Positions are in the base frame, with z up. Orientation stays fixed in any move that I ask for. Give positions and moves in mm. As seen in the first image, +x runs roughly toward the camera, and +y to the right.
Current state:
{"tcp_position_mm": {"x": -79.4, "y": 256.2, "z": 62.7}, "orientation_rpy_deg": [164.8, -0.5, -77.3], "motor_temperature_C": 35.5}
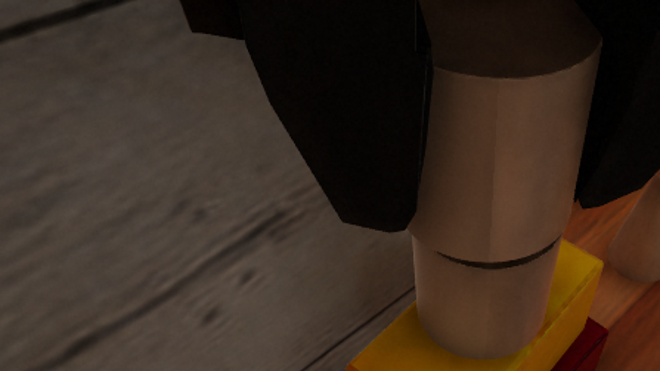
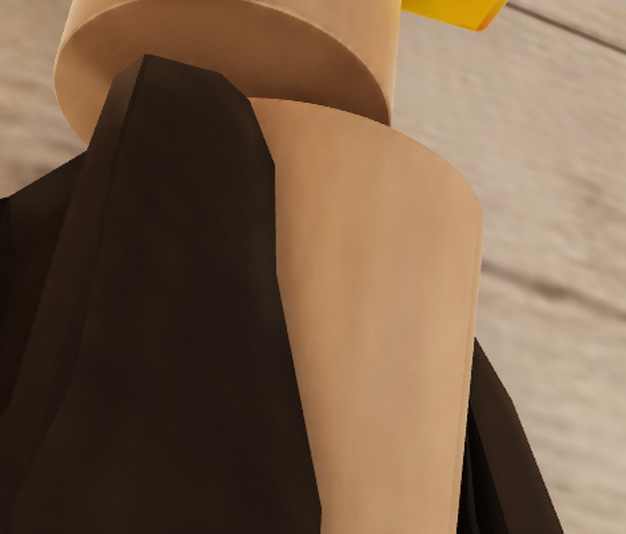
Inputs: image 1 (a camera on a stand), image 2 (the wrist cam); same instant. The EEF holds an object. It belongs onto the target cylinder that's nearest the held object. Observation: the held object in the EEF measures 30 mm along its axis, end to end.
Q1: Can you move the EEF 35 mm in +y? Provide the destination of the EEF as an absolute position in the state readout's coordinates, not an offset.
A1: {"x": -79.4, "y": 291.2, "z": 62.7}
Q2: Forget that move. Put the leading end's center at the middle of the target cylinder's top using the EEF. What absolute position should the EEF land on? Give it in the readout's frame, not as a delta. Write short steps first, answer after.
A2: Now at {"x": -79.4, "y": 256.2, "z": 62.7}
Move by {"x": -7.2, "y": 1.7, "z": -8.9}
x: -79.4 - 7.2 = -86.6
y: 256.2 + 1.7 = 257.9
z: 62.7 - 8.9 = 53.8
So: {"x": -86.6, "y": 257.9, "z": 53.8}
